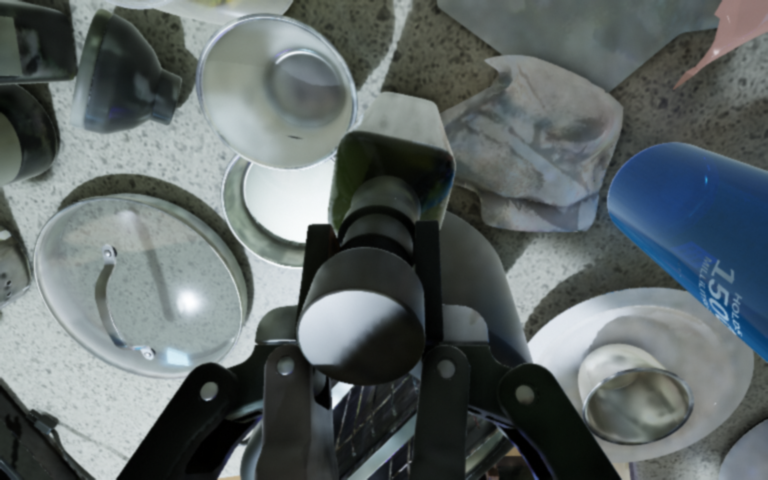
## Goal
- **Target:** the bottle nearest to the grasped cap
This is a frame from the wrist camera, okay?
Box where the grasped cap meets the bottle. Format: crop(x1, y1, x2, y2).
crop(260, 180, 480, 400)
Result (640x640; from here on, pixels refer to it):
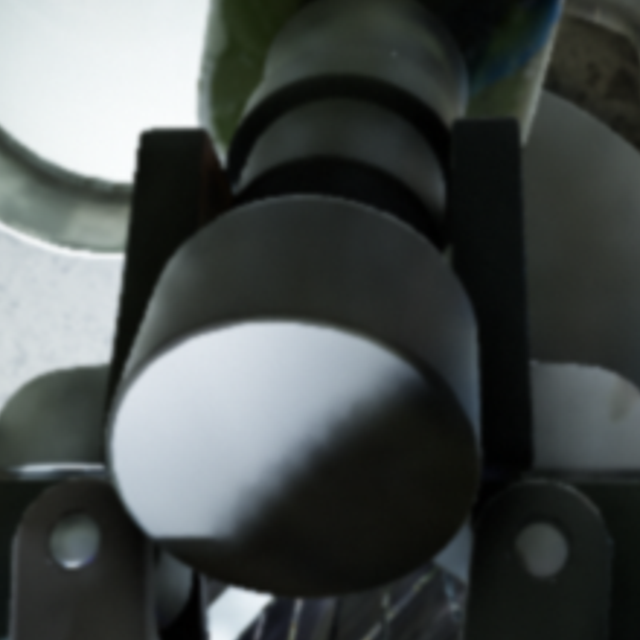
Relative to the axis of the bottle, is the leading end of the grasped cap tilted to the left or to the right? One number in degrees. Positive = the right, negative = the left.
-1
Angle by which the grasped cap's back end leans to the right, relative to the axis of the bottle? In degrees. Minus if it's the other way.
+1
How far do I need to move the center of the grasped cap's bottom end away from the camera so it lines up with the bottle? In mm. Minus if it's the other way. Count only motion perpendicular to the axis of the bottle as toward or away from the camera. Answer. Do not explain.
+3.5
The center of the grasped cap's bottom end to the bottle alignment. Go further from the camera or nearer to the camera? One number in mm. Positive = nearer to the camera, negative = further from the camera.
-3.5
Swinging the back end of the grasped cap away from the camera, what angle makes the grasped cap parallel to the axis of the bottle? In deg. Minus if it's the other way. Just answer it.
-4
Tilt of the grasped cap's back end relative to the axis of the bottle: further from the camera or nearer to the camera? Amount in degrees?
4° further
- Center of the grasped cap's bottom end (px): (314, 328)
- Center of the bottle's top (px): (329, 259)
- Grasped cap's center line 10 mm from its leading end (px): (303, 397)
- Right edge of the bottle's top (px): (440, 283)
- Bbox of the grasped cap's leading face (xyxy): [156, 190, 474, 449]
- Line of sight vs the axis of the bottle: 29°
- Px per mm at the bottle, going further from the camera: 8.0
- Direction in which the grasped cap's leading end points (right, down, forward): [0.07, -0.49, 0.87]
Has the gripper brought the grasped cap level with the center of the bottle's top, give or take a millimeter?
No
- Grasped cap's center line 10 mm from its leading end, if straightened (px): (301, 389)
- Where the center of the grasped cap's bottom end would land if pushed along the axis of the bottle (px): (335, 232)
